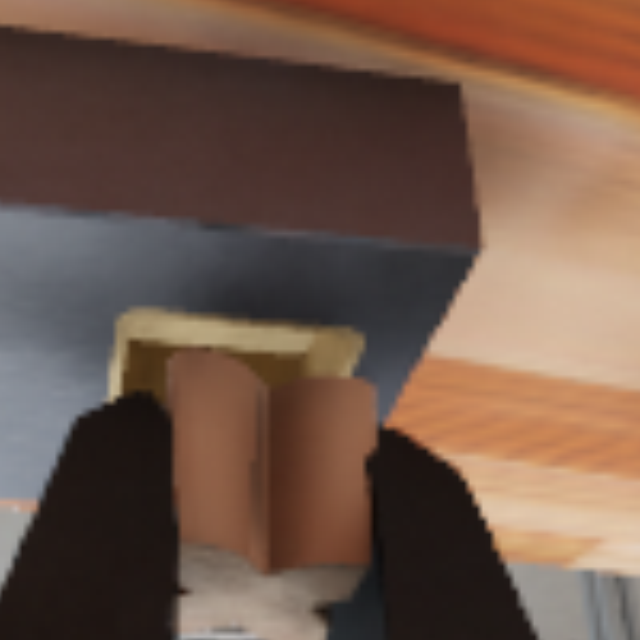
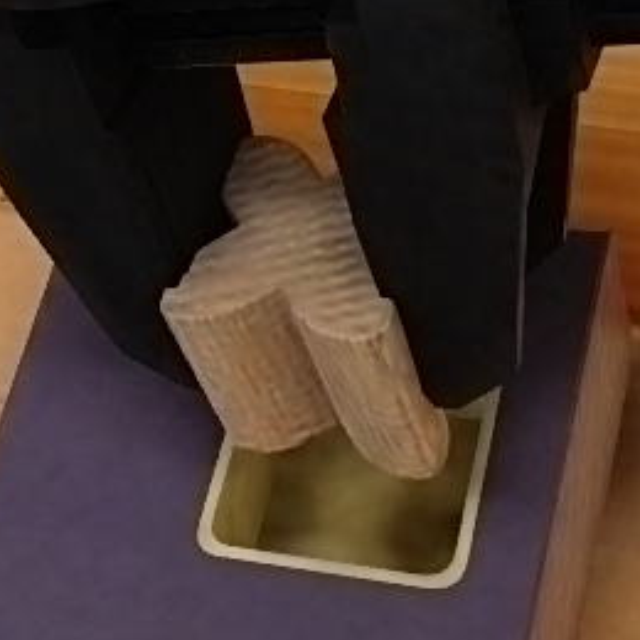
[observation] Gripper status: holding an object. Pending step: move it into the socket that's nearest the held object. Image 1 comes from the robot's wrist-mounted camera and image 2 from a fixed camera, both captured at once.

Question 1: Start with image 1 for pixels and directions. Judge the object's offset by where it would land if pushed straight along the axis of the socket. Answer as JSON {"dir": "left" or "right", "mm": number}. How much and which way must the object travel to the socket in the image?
{"dir": "left", "mm": 3.0}
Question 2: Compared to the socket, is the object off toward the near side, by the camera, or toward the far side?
Toward the near side, 5.2 mm.
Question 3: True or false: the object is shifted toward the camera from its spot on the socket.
True
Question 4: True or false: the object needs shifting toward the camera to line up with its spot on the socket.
False
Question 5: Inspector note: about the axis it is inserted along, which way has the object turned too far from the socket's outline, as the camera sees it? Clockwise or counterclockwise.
clockwise
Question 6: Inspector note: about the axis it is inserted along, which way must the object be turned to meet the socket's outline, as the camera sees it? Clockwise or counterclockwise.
counterclockwise
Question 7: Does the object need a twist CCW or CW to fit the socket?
It needs a 5° twist CCW.
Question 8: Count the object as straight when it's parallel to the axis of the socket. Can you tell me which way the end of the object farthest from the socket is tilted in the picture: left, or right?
Left
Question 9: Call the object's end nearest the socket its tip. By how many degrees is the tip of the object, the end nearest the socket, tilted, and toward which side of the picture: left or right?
2° to the right
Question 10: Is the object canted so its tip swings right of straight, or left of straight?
Right
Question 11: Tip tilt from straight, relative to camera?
4° away from the camera.
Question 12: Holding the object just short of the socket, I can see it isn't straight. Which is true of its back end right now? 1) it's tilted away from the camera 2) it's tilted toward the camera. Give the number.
2
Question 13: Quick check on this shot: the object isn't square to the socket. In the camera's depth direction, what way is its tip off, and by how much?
Away from the camera, 4°
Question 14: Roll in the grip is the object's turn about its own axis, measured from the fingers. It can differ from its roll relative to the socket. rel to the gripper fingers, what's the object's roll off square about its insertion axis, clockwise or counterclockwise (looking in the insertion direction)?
clockwise
